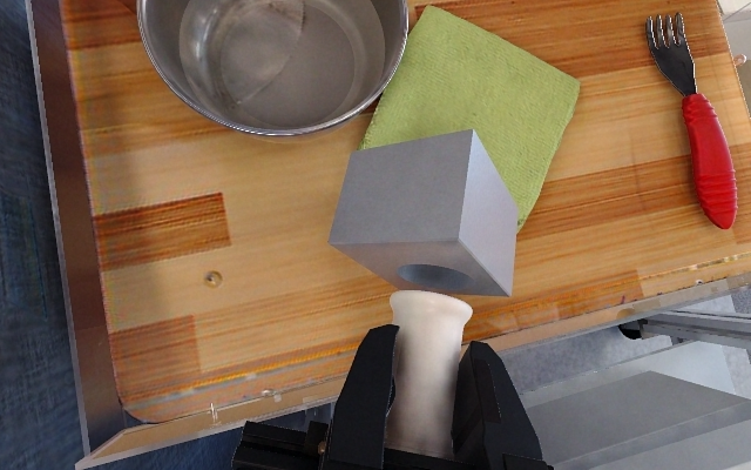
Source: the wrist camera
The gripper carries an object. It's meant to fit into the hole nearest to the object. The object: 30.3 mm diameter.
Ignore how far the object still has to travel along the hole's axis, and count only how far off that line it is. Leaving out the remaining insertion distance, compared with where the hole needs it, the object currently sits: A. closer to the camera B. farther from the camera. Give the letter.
A
